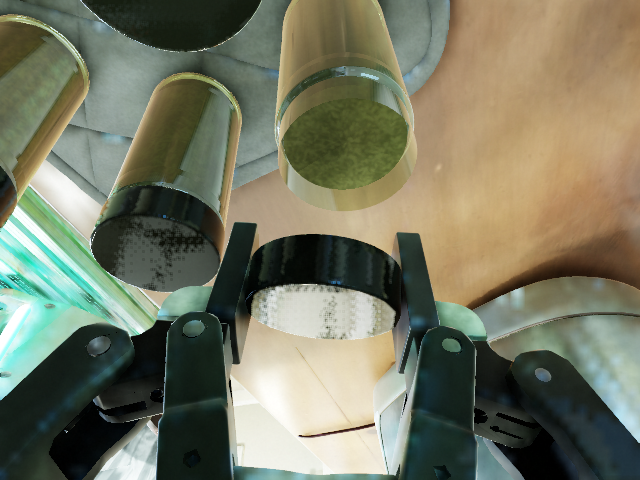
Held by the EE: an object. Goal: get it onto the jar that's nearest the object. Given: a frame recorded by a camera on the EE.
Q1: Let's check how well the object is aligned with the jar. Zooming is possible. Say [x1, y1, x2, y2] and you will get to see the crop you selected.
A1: [120, 30, 510, 420]
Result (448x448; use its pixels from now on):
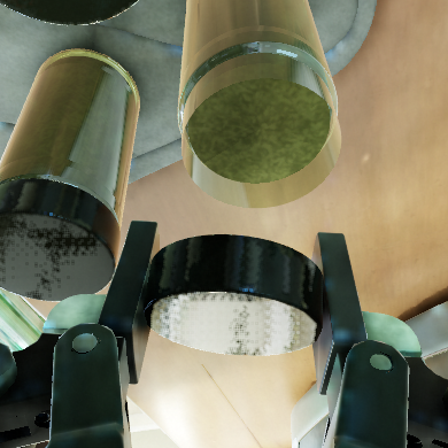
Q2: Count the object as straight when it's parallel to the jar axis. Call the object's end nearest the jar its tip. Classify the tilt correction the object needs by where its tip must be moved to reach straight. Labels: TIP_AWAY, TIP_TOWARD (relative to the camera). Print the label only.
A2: TIP_AWAY
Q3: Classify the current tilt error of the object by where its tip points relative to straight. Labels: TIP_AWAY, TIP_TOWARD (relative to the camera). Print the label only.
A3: TIP_TOWARD
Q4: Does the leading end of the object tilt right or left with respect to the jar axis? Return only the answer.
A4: Right
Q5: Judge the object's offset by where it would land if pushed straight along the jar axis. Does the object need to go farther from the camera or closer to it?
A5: Closer to the camera, by 23.4 mm.
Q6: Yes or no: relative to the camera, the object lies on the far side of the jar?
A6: Yes
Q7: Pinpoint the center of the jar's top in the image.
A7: (258, 129)
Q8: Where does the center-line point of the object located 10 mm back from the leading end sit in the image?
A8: (232, 314)
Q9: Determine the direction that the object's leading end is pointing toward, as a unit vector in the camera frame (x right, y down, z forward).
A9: [0.10, -0.86, 0.50]
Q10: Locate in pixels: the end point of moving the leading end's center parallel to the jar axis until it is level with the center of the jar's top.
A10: (232, 198)
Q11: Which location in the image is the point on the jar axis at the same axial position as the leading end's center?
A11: (268, 210)
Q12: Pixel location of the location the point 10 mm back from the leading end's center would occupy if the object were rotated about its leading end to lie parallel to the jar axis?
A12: (237, 310)
